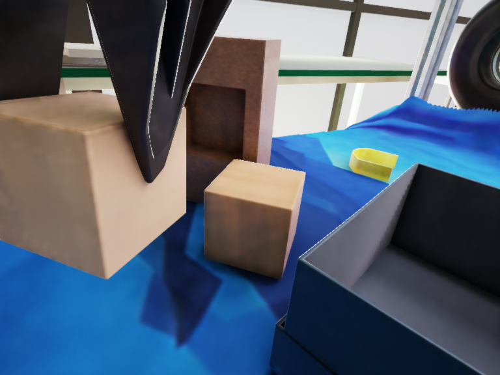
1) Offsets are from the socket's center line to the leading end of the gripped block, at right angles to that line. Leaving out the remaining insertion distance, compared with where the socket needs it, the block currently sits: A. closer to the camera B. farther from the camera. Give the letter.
A
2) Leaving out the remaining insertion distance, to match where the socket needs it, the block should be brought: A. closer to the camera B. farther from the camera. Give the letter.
B
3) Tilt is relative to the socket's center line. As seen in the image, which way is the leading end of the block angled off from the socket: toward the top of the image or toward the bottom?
bottom
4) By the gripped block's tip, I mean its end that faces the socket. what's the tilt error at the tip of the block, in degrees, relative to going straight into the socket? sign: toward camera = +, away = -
-2°
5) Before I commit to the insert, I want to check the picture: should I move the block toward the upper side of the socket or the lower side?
Move it toward the lower side in the picture.
